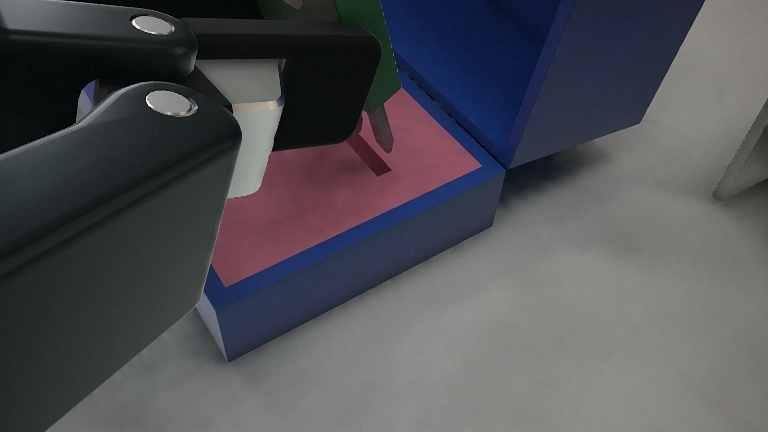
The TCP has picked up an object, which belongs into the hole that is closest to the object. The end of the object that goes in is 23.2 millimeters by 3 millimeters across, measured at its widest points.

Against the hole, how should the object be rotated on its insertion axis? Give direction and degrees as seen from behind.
Clockwise 11°

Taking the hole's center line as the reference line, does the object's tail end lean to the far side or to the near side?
near side

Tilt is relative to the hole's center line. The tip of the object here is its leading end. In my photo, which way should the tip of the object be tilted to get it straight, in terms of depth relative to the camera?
Toward the camera

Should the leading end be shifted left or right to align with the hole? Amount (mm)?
1 mm left

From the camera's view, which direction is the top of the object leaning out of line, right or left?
Left
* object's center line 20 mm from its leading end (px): (336, 69)
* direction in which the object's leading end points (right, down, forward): [0.19, 0.53, 0.82]
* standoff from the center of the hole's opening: 3 mm
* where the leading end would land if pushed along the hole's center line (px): (358, 140)
